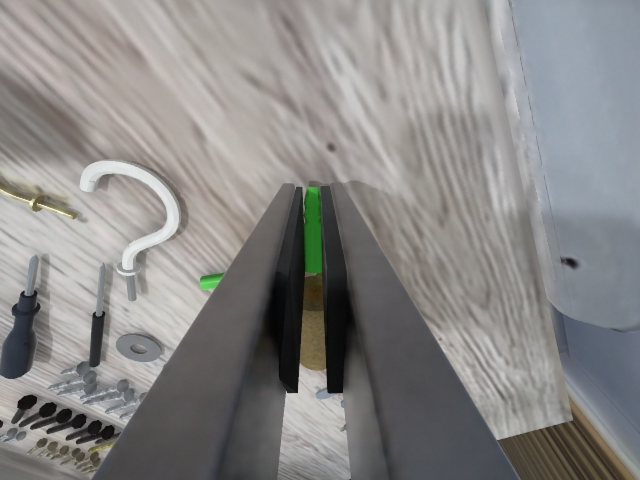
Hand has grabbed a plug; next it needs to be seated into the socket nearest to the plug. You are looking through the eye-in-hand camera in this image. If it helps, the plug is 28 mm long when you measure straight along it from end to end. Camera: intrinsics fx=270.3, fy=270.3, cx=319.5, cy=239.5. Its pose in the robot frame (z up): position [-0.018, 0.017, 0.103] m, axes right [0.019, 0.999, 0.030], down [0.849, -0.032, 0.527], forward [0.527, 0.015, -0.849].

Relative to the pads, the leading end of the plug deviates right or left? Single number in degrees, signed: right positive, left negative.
0
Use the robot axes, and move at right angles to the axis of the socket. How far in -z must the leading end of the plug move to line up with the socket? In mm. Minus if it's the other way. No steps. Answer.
-4.2
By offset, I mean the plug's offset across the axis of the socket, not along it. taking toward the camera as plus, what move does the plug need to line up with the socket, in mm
+4.2 mm
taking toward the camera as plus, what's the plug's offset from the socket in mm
-4.2 mm
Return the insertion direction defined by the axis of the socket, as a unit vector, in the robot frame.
[1.00, 0.00, 0.00]
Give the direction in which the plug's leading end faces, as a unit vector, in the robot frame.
[0.92, -0.01, 0.39]
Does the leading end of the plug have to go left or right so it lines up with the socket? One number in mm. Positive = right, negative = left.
0.2
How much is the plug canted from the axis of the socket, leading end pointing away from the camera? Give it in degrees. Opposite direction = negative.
-23
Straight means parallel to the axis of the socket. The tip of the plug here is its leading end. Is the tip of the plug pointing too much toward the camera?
Yes
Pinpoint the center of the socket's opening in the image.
(315, 292)
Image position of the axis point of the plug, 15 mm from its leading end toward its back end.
(313, 227)
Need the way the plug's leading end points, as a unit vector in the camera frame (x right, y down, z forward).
[0.02, 0.99, 0.16]
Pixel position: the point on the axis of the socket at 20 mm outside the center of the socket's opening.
(314, 242)
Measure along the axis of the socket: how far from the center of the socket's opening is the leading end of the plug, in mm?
6.0 mm
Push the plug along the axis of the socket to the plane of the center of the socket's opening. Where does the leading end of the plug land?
(315, 283)
